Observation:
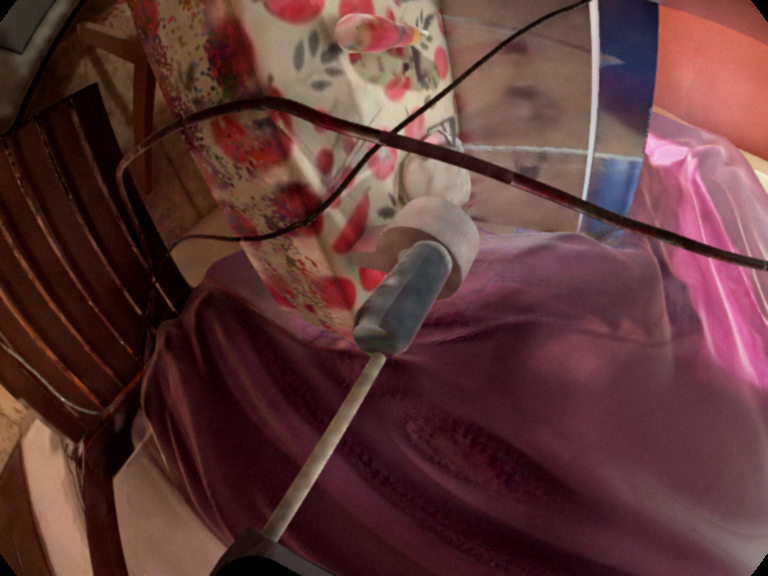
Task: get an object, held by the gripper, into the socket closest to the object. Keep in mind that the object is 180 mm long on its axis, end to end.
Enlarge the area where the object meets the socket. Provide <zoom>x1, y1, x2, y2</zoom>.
<zoom>300, 190, 520, 410</zoom>
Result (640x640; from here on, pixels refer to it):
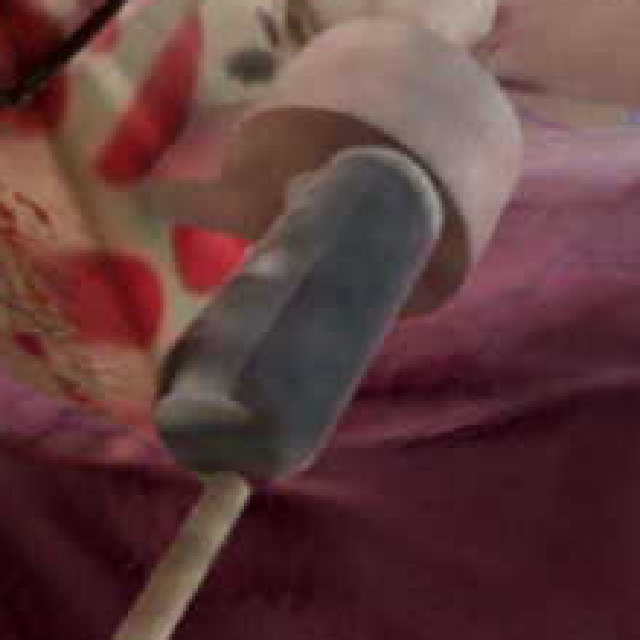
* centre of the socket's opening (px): (339, 220)
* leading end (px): (386, 195)
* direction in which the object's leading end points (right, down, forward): [0.41, -0.54, 0.73]
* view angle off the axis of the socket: 50 deg
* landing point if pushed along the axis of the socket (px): (398, 177)

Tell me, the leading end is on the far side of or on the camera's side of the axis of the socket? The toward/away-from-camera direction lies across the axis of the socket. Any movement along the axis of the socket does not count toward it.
camera's side

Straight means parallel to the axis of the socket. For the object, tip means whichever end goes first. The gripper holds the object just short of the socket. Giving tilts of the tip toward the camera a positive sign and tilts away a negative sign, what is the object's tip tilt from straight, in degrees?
-14°
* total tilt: 14 deg
